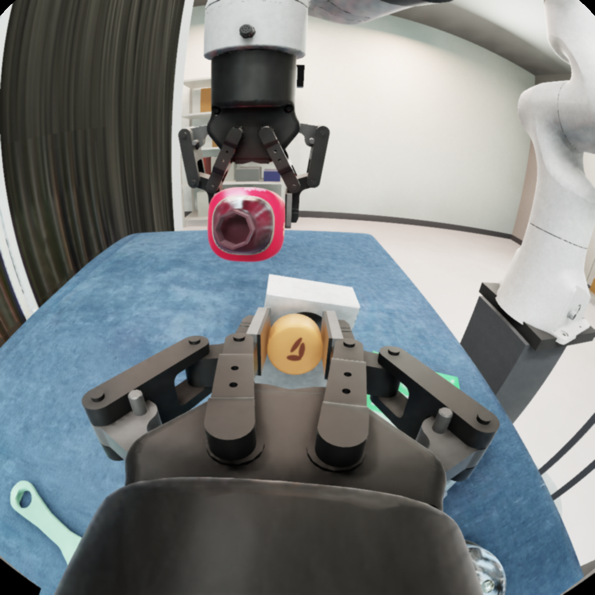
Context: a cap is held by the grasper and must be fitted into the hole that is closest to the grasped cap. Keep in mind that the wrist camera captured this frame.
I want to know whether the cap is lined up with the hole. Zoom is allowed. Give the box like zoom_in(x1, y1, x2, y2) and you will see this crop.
zoom_in(250, 270, 360, 380)
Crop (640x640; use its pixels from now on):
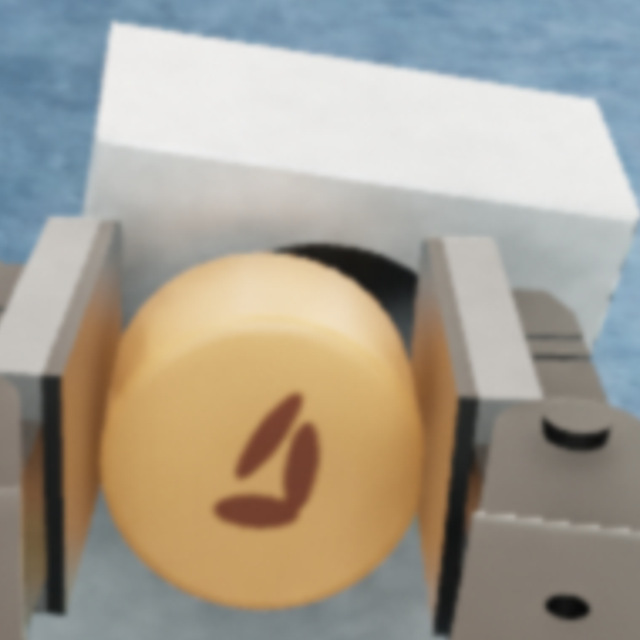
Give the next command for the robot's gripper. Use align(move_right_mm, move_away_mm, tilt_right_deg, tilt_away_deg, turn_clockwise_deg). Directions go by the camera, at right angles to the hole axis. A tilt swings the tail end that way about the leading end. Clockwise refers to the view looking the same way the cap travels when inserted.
align(5.5, 2.2, 0, 16, 0)
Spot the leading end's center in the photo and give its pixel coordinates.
(261,395)
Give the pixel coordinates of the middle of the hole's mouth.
(313,371)
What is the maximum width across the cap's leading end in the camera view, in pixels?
302 px
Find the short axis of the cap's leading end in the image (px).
277 px
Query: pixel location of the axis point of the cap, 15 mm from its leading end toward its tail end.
(263,460)
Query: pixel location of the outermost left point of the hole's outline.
(161,379)
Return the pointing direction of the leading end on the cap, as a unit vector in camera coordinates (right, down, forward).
[-0.02, -0.26, 0.97]
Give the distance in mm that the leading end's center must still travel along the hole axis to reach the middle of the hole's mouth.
6 mm
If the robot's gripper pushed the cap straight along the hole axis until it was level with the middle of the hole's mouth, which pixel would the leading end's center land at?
(259,357)
